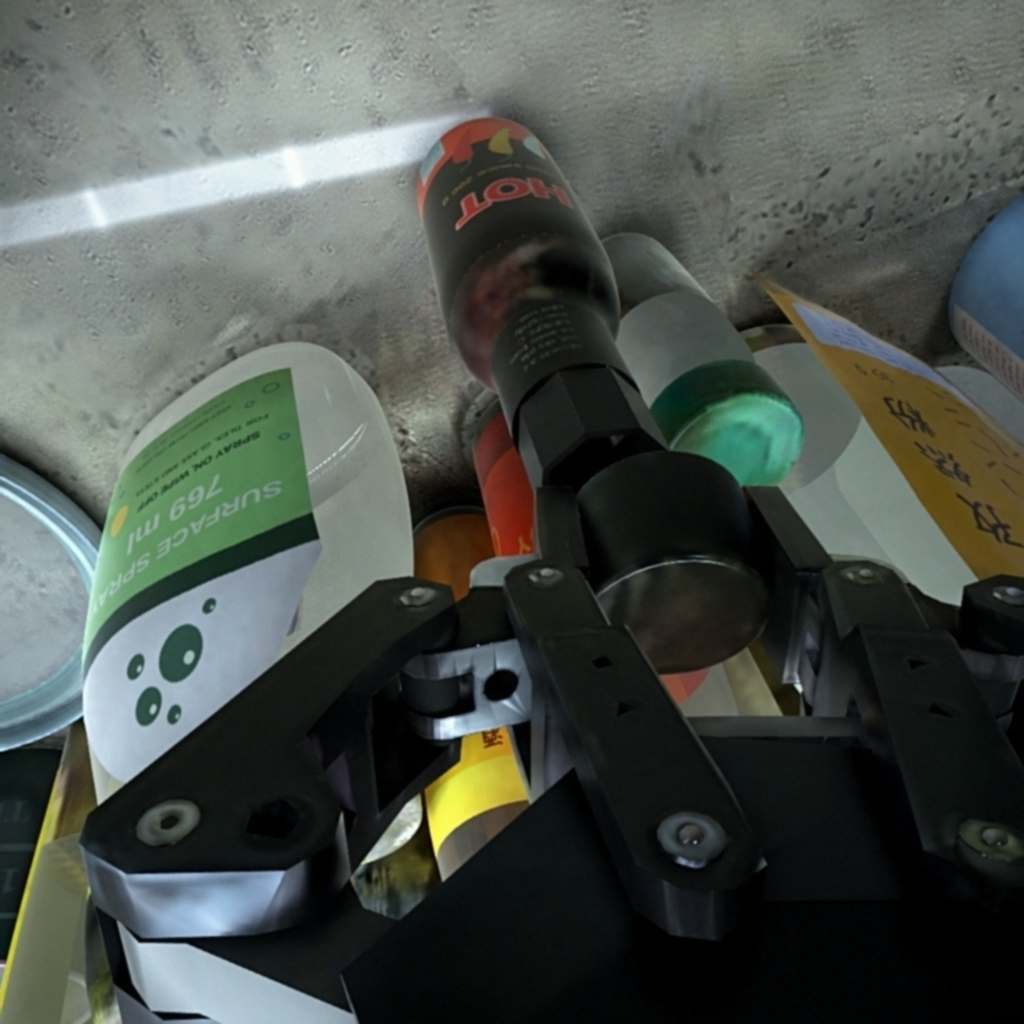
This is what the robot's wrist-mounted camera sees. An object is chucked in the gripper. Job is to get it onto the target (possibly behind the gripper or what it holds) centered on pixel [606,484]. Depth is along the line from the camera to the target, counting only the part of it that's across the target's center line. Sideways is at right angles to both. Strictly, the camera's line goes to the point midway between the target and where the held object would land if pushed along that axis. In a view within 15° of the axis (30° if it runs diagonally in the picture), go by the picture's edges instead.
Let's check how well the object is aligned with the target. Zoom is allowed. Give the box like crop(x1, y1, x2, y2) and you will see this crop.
crop(450, 380, 750, 680)
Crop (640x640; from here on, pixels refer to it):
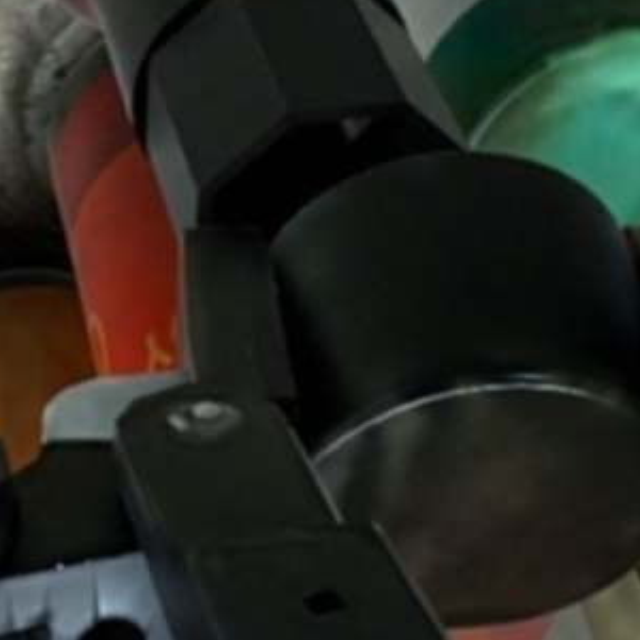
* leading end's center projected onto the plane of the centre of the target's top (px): (401,217)

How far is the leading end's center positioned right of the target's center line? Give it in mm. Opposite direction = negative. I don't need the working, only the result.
+6

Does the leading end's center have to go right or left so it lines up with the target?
left

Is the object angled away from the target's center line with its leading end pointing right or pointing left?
right

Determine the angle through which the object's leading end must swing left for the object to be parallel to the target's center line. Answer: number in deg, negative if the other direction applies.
+10
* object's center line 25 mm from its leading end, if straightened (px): (535,496)
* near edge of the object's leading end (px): (380,161)
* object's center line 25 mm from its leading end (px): (482,510)
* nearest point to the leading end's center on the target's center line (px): (366,299)

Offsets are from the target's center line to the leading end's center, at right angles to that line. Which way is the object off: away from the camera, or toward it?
away
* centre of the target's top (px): (333,223)
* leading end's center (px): (437,293)
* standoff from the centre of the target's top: 11 mm
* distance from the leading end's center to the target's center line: 7 mm
